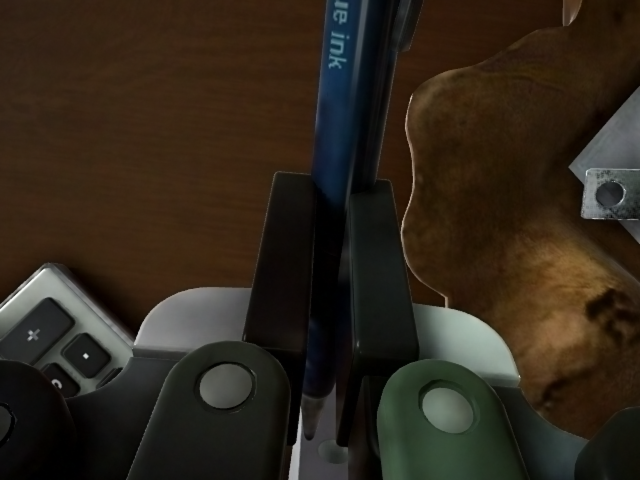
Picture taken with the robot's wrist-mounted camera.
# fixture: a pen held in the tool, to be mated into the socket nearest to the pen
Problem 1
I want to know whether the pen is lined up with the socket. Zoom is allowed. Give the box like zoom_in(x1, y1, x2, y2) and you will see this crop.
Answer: zoom_in(190, 290, 380, 480)
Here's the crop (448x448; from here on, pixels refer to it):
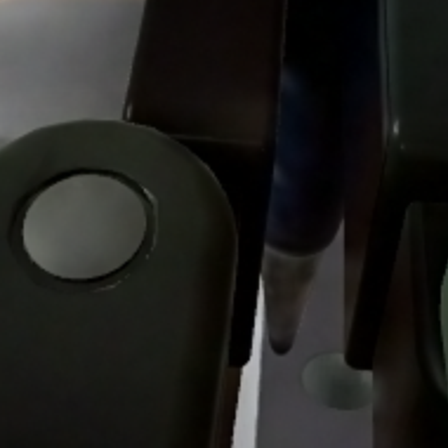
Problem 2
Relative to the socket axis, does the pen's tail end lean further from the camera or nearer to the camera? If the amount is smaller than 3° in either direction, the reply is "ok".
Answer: nearer
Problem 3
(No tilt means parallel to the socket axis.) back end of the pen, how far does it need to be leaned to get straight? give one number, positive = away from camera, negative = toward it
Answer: +12°
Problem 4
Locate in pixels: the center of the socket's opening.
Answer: (341, 380)
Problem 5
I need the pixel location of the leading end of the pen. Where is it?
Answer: (280, 350)
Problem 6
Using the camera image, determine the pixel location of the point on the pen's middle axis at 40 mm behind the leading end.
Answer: (321, 24)
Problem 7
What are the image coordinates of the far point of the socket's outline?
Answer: (344, 353)
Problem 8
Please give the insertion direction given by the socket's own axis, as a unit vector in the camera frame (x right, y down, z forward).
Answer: [-0.11, 0.95, 0.30]
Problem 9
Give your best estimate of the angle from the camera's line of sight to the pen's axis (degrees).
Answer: 38°
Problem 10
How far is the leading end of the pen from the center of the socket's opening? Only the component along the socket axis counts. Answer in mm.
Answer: 2.5 mm
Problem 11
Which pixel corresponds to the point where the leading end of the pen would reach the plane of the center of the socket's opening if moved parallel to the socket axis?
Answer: (277, 371)
